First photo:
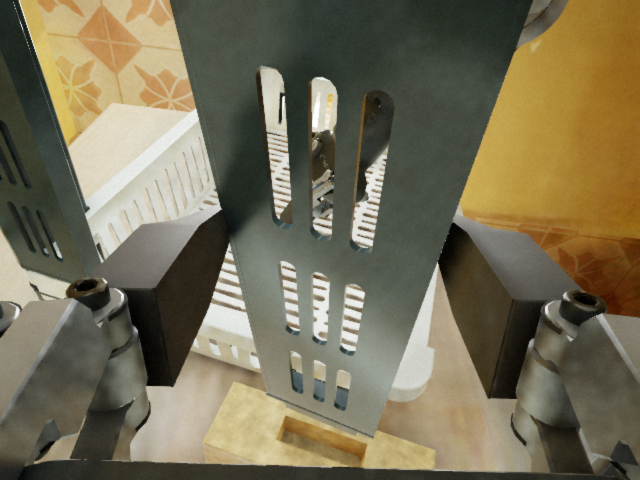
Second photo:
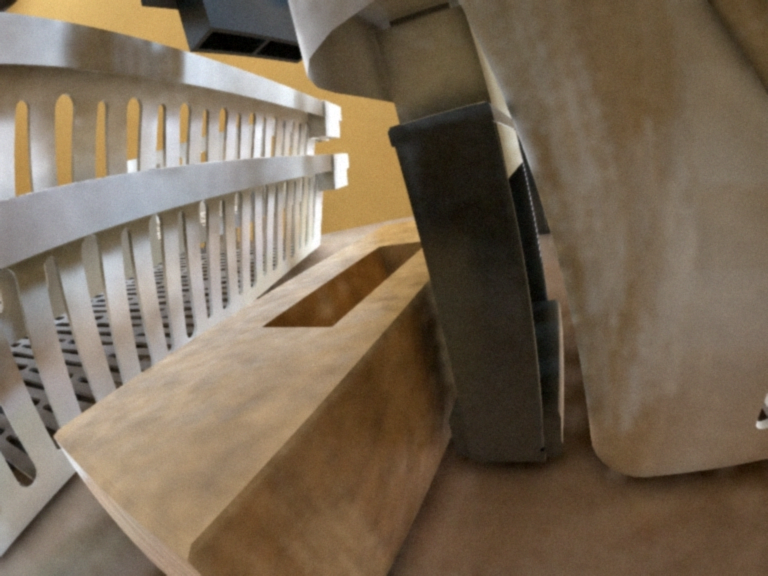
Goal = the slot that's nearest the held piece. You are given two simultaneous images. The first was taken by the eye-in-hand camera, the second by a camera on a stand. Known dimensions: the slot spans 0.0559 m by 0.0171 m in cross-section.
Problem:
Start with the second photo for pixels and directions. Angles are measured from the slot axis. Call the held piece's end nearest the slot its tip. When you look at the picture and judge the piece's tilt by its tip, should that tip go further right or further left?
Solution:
The tip should go further left.
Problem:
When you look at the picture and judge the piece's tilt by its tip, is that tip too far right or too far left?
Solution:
The tip is too far right.
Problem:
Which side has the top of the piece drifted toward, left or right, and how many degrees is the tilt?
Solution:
Left, 8°
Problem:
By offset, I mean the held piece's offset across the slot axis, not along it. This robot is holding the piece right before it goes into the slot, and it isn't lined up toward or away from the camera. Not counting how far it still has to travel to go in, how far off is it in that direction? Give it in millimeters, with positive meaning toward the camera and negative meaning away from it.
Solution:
-9.3 mm
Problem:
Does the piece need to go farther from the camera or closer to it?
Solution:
Closer to the camera, by 9.3 mm.
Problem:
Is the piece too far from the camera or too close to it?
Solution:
Too far from the camera, by 9.3 mm.
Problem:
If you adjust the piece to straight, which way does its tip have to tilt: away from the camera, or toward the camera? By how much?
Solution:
Away from the camera, 8 degrees
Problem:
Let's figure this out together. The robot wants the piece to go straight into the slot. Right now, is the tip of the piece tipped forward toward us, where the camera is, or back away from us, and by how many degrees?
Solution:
Forward toward us, 8 degrees.
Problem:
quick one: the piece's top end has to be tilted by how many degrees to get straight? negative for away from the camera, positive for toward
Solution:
+8°
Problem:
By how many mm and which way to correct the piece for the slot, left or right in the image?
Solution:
11.1 mm right
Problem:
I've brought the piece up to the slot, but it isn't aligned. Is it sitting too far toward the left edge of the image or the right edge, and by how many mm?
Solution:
The left edge, 11.1 mm
